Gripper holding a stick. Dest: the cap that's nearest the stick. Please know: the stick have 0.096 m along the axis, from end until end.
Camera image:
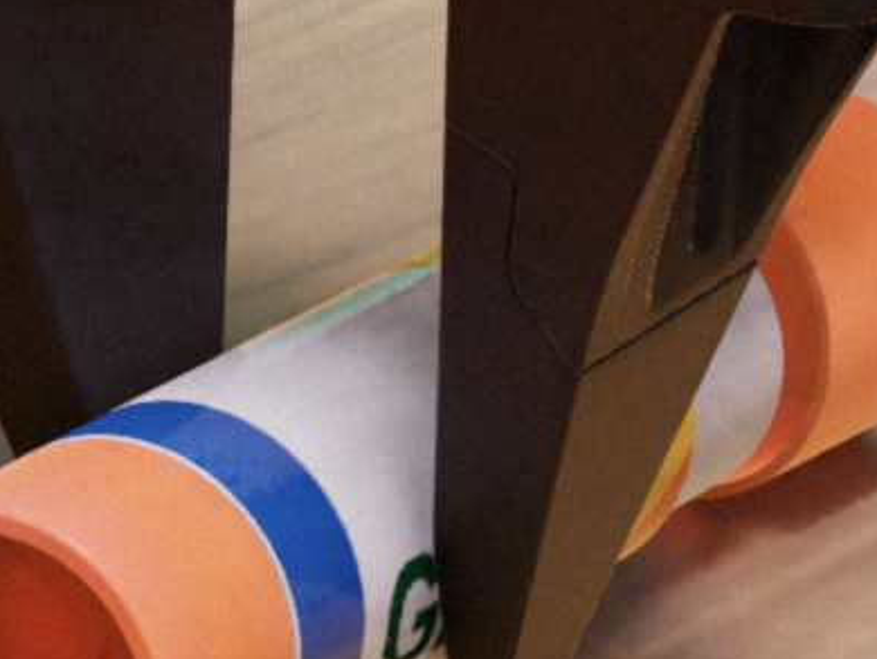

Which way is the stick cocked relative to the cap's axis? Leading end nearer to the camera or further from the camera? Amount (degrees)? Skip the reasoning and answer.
Further, 4.1°
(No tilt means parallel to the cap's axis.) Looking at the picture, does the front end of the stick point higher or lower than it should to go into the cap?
higher
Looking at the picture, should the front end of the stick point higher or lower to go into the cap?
lower
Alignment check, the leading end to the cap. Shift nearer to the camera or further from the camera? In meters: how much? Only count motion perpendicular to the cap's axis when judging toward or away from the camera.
0.000 m
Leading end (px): (638, 341)
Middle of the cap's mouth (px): (675, 325)
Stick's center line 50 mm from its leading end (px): (324, 516)
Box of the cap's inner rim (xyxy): [532, 161, 820, 487]
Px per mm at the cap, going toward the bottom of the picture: 13.2
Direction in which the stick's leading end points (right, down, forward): [0.42, -0.30, 0.86]
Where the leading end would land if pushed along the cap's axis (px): (670, 326)
